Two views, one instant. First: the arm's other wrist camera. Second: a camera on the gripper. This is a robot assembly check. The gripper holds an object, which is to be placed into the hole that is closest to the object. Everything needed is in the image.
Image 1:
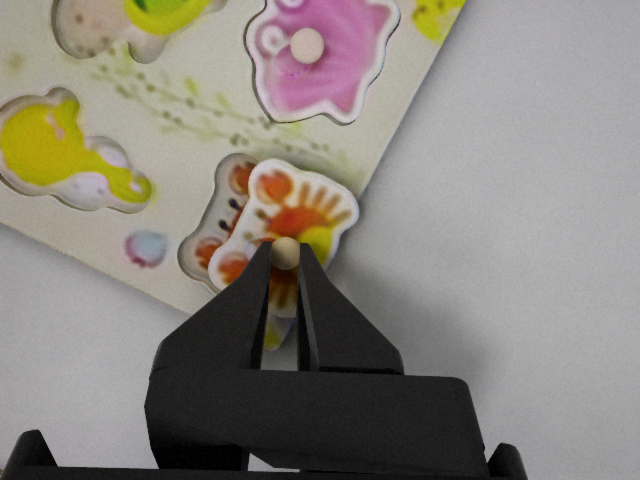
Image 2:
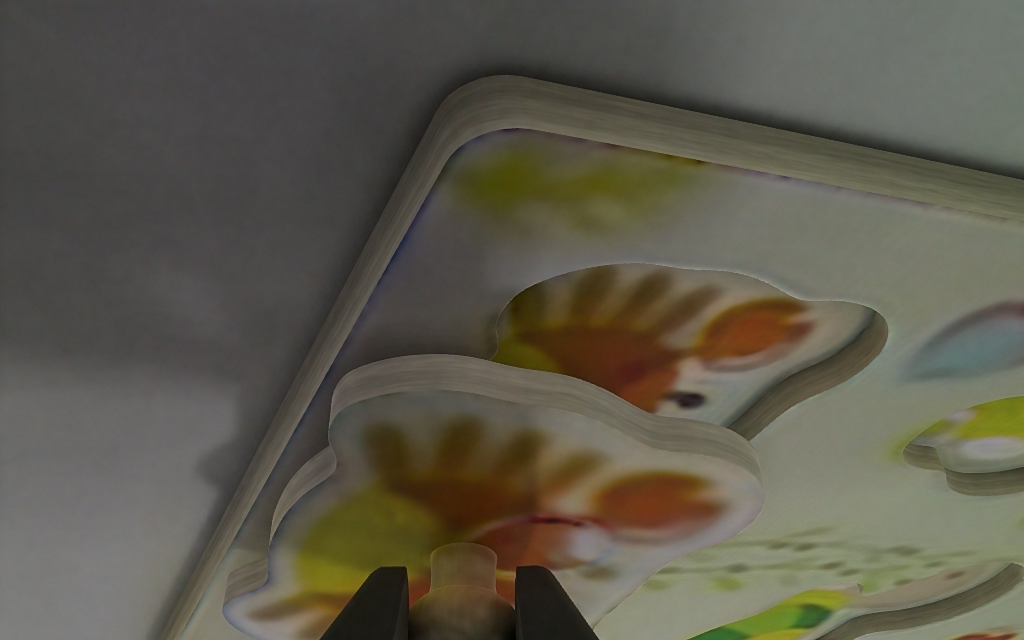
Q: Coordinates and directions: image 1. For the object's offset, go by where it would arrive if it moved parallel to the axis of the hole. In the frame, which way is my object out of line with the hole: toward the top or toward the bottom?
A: bottom
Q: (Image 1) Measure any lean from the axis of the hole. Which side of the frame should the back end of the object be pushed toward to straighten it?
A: Left
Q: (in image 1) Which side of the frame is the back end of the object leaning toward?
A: Right
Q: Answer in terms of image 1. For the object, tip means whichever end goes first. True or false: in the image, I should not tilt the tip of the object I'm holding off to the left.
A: True
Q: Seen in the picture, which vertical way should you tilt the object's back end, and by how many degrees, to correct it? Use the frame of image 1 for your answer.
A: Up, 6°
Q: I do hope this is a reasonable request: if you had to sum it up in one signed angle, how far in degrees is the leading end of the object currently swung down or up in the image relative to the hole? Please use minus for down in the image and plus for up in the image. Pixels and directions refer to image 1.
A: +6°
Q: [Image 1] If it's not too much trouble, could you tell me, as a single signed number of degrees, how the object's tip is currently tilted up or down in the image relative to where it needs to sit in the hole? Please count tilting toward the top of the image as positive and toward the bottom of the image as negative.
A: +6°
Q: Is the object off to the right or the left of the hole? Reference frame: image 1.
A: It's off to the right.
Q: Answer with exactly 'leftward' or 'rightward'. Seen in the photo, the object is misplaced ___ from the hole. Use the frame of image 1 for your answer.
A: rightward
